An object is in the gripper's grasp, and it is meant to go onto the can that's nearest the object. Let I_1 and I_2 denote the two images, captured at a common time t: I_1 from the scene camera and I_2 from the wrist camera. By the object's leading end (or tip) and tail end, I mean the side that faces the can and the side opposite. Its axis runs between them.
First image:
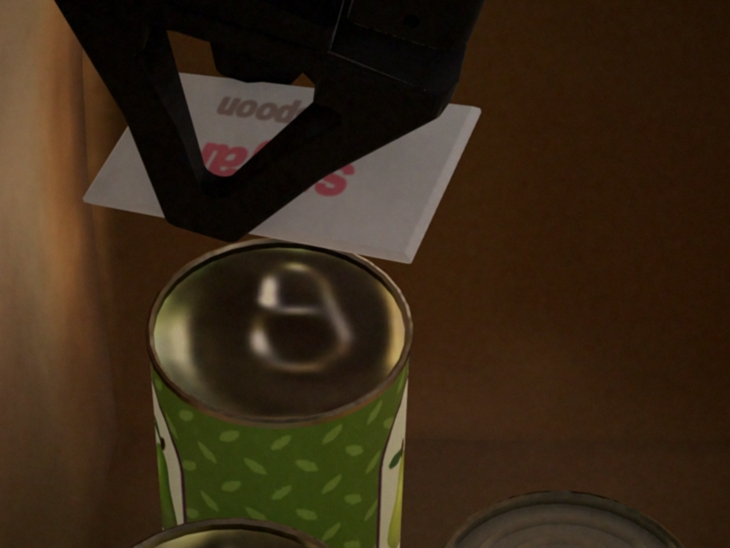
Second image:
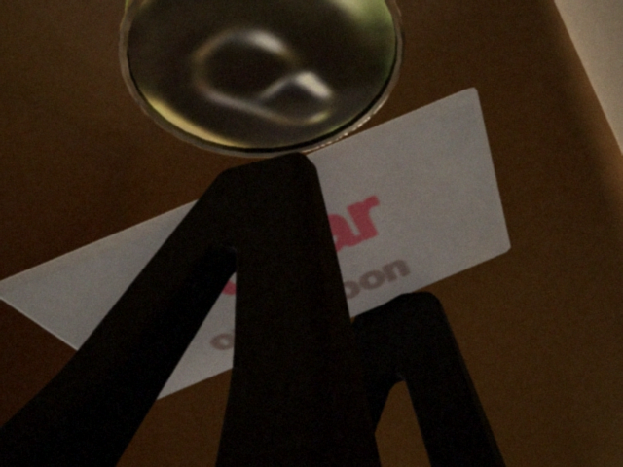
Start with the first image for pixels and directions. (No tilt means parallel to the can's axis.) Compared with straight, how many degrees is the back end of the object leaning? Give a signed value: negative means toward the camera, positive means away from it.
-2°

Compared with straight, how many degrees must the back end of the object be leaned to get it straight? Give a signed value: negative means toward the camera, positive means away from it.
+2°

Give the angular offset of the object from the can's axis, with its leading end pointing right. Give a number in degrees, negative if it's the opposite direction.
15

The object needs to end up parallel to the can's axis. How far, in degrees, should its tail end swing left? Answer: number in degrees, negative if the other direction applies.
-15
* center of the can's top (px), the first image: (279, 325)
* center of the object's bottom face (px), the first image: (279, 166)
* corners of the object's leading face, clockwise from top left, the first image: (165, 79), (490, 117), (412, 265), (74, 213)
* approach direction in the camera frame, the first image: [-0.02, 0.74, 0.68]
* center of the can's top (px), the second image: (265, 69)
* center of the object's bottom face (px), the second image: (279, 257)
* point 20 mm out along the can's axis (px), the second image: (271, 145)
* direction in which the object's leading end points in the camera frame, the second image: [-0.25, -0.70, 0.67]
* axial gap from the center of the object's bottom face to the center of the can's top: 43.8 mm
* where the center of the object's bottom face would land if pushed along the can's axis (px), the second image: (264, 70)
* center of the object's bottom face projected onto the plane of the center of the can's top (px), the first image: (281, 324)

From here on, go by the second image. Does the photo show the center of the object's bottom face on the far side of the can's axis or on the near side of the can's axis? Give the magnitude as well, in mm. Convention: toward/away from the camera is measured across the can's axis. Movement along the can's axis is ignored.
0.4 mm to the far side
